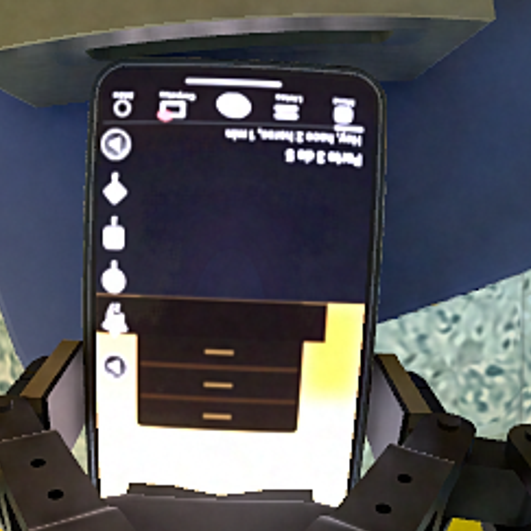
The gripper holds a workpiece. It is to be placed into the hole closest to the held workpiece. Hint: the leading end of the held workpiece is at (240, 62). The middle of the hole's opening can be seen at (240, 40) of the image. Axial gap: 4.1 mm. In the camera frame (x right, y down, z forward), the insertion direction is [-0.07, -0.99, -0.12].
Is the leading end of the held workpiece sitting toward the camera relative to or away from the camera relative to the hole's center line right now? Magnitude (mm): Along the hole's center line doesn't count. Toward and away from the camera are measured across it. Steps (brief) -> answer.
Leading end at (240, 62), hole at (240, 40)
Gap along the axis ≈ 4.1 mm
Pushed straight in, it lands at (239, 47)
Its miss has a component of 6.4 px away from the camera
Scale that way ≈ 1.15 px/mm
Offset = 6.4 / 1.15 = 5.6 mm
Answer: 5.6 mm away
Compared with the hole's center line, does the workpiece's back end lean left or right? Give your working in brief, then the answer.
Leading end at (240, 62)
50 mm back along its center line: (232, 253)
If it were straight, that would be at (254, 253)
The difference has a component of 22.1 px left
At about 3.9 px/mm, that's 22.1 / 3.9 = 5.7 mm
Its back end leans asin(5.7 / 50) = 7° that way, so its leading end points right
Answer: left
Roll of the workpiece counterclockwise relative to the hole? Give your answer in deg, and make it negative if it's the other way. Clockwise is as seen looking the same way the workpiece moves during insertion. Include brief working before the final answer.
Across its leading end, its midline runs from (114, 60) to (367, 70)
Matched to the hole, that would run from (114, 60) to (366, 71)
So it's rolled about 0°
Answer: 0
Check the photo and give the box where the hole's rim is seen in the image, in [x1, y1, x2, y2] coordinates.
[83, 30, 396, 61]
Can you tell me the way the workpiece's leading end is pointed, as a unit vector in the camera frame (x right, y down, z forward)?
[0.04, -0.99, -0.12]
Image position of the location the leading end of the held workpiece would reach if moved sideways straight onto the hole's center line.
(241, 56)
